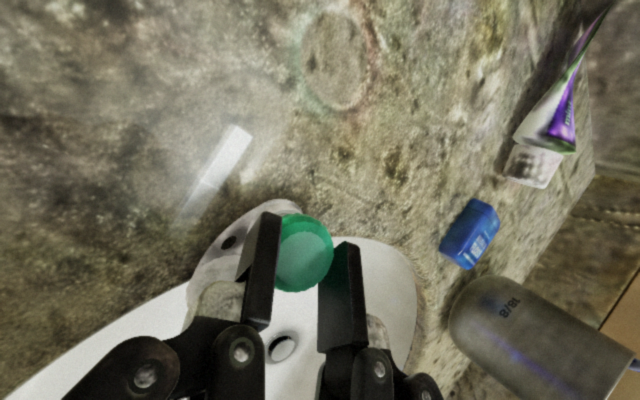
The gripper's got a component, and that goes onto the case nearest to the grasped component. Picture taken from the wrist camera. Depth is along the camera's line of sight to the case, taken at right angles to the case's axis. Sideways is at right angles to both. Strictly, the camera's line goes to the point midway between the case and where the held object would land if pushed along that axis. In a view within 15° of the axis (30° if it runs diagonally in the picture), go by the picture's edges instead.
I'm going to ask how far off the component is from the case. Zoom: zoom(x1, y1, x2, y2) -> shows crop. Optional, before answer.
zoom(240, 160, 370, 290)
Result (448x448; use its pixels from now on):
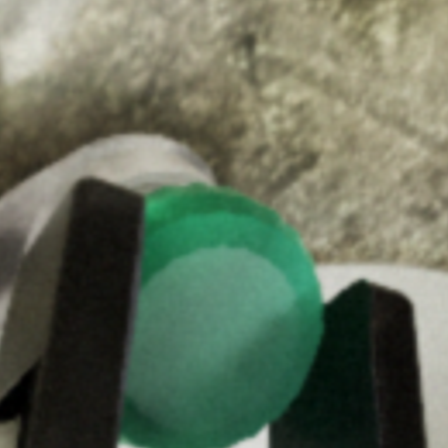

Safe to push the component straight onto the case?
No. Tilt the component's back end 14.0 deg away from the viewer, pivoting on its leading end. Shift the component 0.30 cm toward the viewer. Then push it straight on.
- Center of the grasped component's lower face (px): (184, 310)
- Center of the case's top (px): (148, 270)
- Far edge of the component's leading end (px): (258, 394)
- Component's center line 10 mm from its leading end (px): (212, 339)
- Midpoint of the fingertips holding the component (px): (217, 271)
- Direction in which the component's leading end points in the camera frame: [-0.40, -0.16, 0.90]
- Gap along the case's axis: 0.68 cm
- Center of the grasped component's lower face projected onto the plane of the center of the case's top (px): (161, 284)
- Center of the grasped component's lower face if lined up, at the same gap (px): (171, 296)
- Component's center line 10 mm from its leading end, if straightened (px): (222, 354)
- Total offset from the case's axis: 0.30 cm
